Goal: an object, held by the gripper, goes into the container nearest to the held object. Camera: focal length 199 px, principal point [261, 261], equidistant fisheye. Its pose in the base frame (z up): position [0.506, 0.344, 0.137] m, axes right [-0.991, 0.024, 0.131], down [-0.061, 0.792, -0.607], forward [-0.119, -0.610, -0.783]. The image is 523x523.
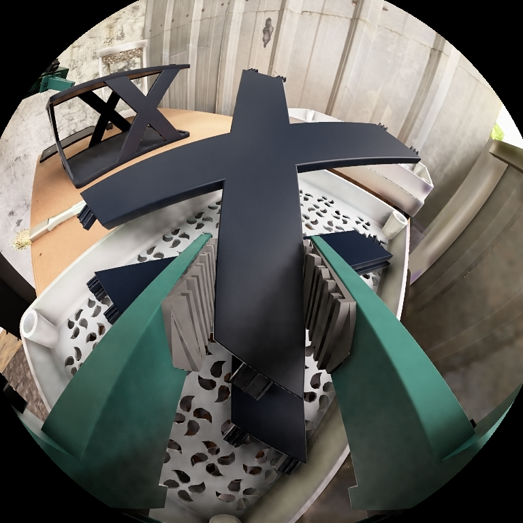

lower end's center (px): [260, 156]
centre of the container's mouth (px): [263, 254]
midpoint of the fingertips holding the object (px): [259, 264]
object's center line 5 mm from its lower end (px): [260, 149]
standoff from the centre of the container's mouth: 4.21 cm
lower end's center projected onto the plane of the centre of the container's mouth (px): [251, 218]
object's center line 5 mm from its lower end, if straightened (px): [261, 147]
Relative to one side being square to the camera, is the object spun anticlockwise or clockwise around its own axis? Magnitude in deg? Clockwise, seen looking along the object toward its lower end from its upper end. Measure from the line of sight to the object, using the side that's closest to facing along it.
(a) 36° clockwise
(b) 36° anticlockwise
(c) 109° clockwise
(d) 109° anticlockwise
a
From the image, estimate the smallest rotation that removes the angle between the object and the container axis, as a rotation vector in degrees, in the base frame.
[24, -6, 0]
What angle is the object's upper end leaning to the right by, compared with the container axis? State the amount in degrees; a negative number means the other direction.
-3
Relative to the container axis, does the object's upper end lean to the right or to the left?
left
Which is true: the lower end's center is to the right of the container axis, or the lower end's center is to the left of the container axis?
left
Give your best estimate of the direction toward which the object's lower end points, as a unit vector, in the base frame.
[-0.11, -0.40, -0.91]
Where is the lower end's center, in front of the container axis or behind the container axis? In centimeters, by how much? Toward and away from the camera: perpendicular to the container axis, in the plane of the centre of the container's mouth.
behind, 2.80 cm
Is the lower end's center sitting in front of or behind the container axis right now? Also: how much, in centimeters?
behind, 2.80 cm
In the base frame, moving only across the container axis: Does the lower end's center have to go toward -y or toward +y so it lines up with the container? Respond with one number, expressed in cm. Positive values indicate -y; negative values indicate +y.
-2.89
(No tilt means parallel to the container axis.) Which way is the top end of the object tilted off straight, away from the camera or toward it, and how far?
Toward the camera, 24 degrees
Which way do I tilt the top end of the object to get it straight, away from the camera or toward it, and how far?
Away from the camera, 24 degrees
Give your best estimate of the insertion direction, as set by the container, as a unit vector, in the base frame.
[0.00, 0.00, -1.00]
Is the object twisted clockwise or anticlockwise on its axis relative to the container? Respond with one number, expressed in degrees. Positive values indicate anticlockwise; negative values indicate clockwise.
0
